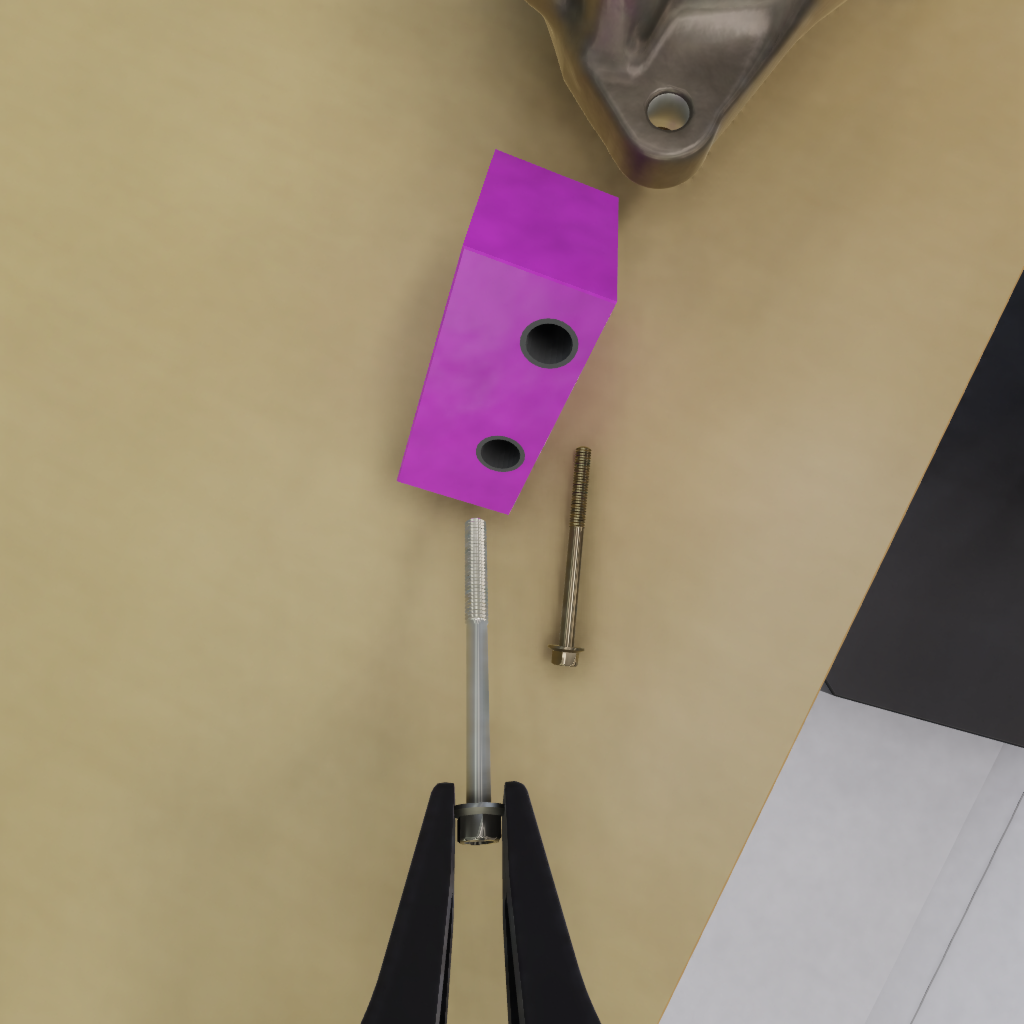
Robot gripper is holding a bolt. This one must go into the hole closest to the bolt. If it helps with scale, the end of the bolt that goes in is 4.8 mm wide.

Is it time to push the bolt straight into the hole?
Not yet. Swing the bolt's rear end 10° left and 6° towards the camera, pivoting on its leading end. Shift the bolt 2.7 mm right and 4.6 mm towards the camera. Then push it straight in.

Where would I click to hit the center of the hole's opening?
[500, 454]

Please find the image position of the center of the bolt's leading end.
[475, 521]

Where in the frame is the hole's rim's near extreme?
[503, 439]

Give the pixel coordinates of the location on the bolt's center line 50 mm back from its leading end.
[478, 756]

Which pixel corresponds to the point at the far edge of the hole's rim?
[497, 468]

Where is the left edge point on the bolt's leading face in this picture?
[464, 521]

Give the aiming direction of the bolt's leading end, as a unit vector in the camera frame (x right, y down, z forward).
[-0.04, -0.83, 0.55]

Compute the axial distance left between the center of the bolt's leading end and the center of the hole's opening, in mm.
17.6 mm

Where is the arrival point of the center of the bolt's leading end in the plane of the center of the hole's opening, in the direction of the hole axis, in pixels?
[486, 465]
